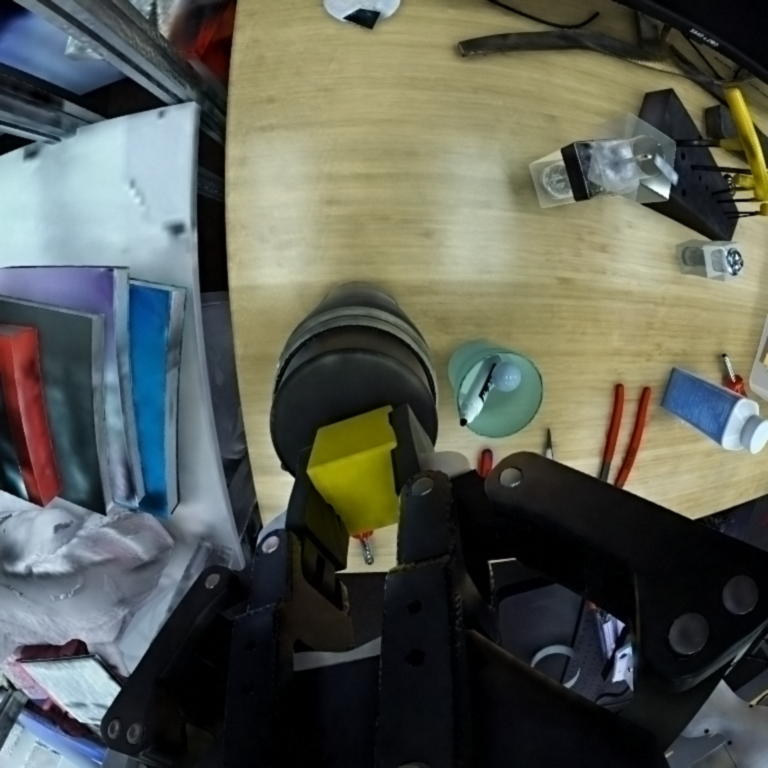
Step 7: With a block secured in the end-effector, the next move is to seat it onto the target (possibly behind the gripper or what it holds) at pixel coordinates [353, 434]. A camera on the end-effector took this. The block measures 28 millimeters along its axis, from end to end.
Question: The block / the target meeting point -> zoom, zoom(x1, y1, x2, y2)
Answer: zoom(150, 230, 500, 580)
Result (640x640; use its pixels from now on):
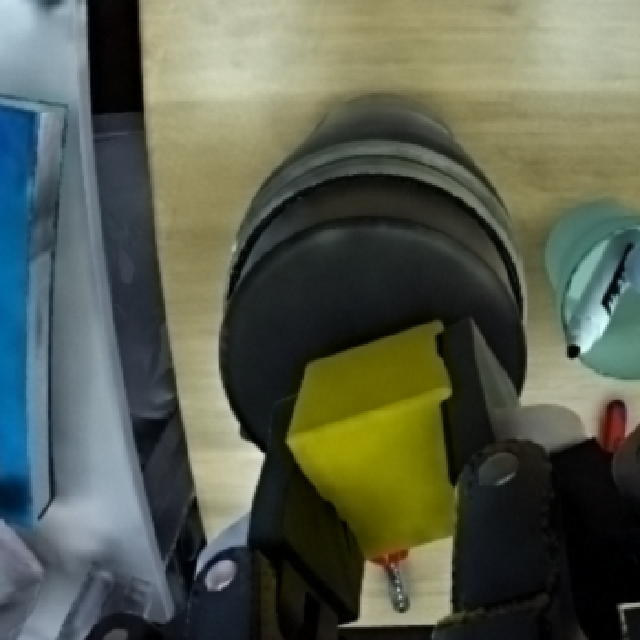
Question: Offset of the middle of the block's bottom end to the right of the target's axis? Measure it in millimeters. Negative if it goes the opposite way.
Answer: +5.3
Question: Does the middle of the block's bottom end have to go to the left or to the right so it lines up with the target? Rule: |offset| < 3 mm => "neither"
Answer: left
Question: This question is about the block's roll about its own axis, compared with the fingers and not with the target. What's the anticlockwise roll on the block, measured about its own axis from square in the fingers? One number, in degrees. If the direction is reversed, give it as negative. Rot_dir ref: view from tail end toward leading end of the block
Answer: -6
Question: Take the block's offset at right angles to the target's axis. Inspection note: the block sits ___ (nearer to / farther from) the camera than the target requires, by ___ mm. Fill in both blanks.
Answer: Farther from, 0.7 mm
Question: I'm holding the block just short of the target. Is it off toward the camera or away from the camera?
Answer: It's off away from the camera.
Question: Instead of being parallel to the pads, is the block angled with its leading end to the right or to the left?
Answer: left
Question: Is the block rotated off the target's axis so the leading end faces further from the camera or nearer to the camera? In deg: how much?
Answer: 0°
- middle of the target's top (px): (371,373)
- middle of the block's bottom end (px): (398,400)
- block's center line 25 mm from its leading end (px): (400,473)
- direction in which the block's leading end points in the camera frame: [-0.05, -0.32, 0.95]
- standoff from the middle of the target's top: 9.9 mm
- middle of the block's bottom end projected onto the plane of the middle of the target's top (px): (397,377)
